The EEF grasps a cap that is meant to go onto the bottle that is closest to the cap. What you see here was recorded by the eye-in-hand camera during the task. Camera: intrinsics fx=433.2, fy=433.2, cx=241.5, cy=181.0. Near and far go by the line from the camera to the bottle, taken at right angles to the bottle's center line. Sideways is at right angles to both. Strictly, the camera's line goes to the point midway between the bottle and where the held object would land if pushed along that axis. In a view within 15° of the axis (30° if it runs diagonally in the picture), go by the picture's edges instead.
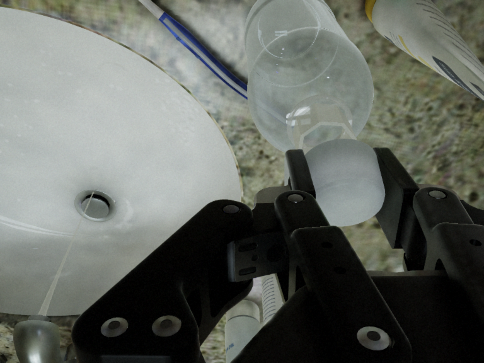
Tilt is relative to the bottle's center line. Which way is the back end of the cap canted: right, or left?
It's canted left.
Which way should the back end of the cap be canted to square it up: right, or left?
It should be canted right.
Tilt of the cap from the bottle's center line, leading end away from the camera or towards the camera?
Towards
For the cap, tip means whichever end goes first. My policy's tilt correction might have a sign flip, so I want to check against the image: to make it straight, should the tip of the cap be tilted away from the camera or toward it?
The tip should be tilted away from the camera.
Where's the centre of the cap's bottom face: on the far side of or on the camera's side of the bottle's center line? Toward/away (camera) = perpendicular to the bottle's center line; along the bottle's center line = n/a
Far side
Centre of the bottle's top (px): (326, 147)
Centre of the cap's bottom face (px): (337, 165)
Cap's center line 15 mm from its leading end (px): (343, 197)
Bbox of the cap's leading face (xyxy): [298, 138, 376, 189]
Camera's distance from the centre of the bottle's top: 17.4 cm
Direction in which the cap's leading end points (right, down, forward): [0.00, -0.77, 0.64]
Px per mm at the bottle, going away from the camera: 2.1
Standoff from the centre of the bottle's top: 10.0 mm
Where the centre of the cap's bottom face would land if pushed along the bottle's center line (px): (332, 151)
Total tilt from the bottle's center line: 15°
